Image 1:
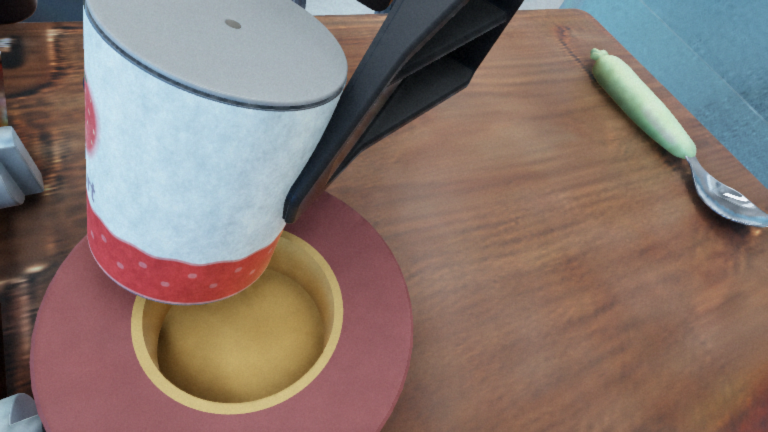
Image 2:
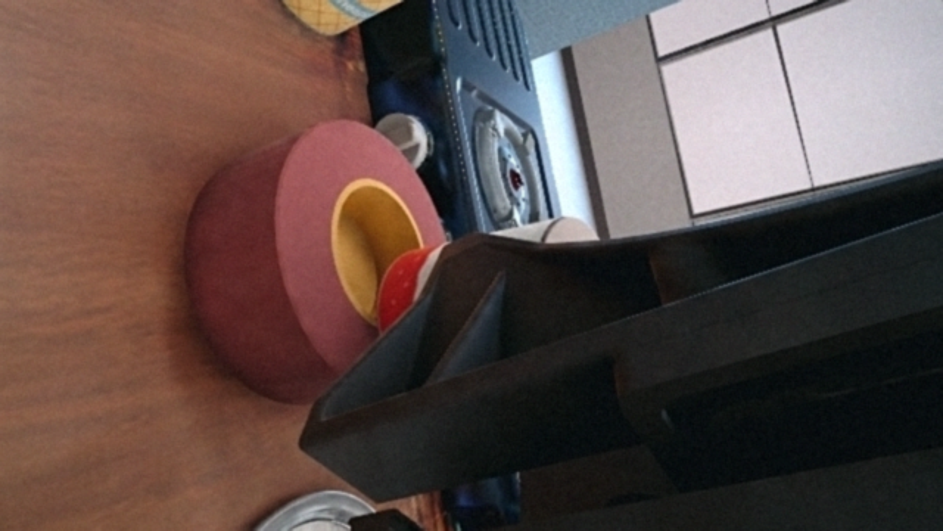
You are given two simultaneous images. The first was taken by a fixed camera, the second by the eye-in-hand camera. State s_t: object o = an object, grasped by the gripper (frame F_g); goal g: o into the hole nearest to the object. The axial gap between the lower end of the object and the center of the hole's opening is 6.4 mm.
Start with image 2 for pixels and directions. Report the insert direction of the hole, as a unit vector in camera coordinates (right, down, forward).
[-0.88, 0.20, 0.42]
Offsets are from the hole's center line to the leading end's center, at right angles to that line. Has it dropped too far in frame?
Yes
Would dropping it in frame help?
No
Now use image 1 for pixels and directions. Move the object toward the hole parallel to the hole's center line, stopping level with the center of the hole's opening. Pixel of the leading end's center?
[190, 245]
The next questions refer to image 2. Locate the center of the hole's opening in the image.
[385, 254]
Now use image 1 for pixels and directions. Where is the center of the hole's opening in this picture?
[244, 307]
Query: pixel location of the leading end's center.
[188, 233]
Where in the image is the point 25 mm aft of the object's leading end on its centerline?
[202, 166]
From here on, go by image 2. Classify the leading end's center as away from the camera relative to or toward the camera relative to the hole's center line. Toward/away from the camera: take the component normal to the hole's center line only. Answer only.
Away
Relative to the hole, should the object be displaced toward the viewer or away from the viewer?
Toward the viewer
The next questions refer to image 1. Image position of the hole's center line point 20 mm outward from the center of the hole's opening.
[243, 272]
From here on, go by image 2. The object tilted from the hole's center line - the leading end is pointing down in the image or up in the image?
Up
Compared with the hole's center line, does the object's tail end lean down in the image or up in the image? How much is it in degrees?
2.0 degrees down
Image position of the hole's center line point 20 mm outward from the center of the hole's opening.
[435, 241]
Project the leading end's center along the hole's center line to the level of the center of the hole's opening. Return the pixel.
[410, 316]
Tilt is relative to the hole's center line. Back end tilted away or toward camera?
toward
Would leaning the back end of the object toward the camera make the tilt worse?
Yes
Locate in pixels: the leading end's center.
[425, 314]
